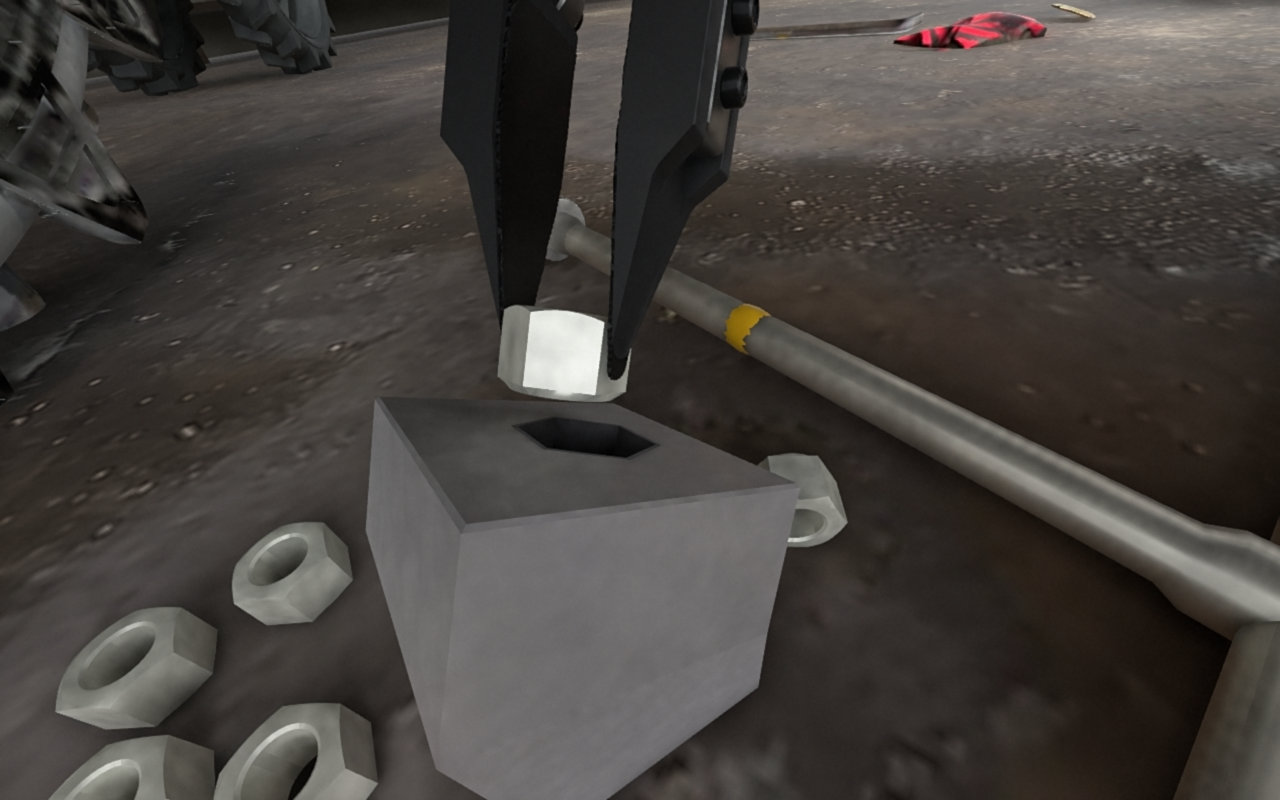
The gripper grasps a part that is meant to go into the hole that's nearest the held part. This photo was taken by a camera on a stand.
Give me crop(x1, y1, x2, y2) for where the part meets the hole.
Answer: crop(390, 170, 760, 540)
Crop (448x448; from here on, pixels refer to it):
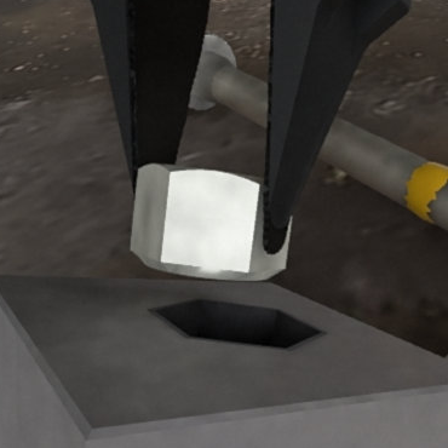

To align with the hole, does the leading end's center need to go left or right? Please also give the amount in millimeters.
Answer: right, 5.5 mm

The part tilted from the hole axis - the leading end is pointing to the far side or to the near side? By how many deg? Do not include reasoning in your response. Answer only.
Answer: near side, 2.7 degrees

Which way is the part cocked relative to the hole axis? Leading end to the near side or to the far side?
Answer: near side

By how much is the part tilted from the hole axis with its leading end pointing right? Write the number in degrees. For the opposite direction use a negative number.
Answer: +1.2

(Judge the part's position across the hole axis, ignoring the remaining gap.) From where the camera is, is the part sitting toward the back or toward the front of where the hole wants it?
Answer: back

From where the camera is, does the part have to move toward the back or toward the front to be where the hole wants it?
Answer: front
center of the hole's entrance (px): (239, 321)
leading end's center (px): (207, 269)
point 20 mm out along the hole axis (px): (260, 177)
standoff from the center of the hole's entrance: 5.5 mm
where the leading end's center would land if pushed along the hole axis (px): (202, 305)
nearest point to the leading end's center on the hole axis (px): (245, 282)
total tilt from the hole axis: 3.0 degrees
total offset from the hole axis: 8.4 mm
